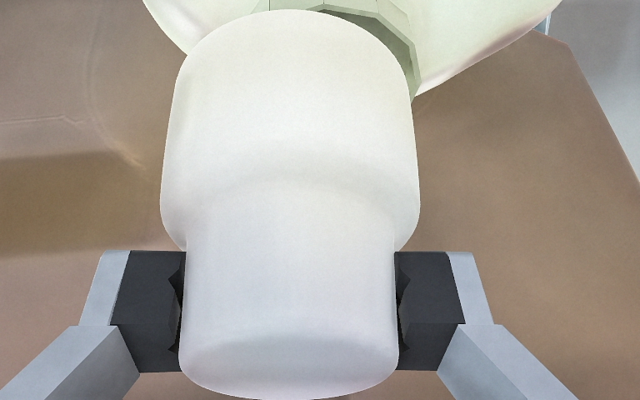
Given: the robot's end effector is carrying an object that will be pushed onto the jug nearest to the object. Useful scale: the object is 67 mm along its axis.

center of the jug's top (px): x=326, y=88
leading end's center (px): x=293, y=106
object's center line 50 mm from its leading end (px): x=290, y=285
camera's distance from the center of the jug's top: 14.4 cm
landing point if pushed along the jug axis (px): x=292, y=79
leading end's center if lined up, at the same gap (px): x=328, y=115
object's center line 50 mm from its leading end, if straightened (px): x=299, y=286
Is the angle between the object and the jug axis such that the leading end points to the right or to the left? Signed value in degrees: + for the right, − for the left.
2
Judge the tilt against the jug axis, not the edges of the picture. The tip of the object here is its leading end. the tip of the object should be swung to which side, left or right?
left
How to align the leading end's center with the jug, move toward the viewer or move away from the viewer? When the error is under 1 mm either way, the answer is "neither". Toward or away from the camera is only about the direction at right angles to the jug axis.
away
